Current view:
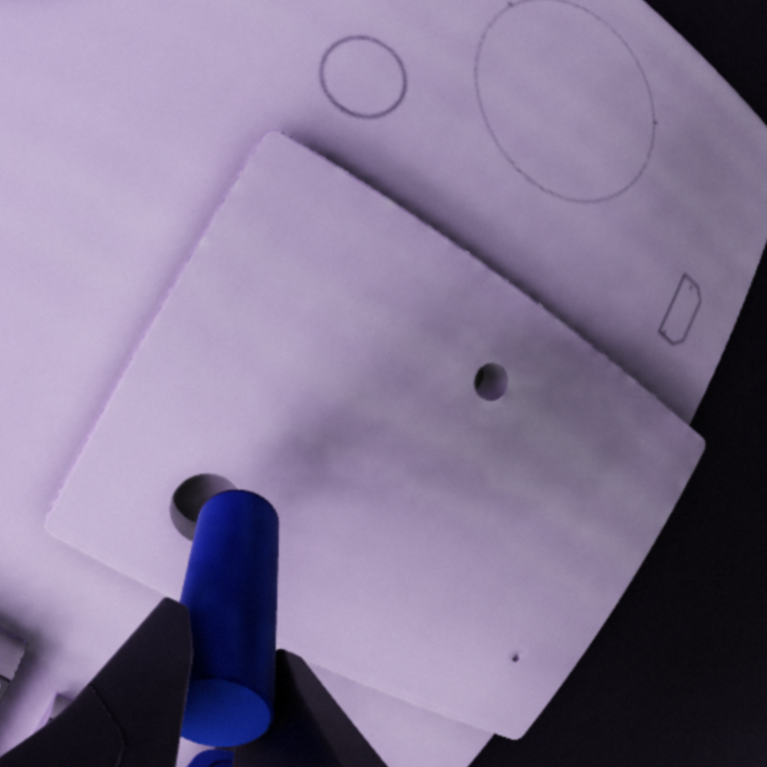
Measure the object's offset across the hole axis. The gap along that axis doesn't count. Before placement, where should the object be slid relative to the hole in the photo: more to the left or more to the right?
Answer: It should be slid more to the left.

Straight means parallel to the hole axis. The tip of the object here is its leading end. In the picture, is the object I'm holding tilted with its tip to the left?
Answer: No

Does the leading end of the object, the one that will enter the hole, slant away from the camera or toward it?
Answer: toward

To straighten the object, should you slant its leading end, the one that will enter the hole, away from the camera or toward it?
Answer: away

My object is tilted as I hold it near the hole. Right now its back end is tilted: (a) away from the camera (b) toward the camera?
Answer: a

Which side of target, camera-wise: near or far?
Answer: Near.

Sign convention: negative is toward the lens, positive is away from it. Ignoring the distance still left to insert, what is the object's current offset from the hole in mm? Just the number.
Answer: -2
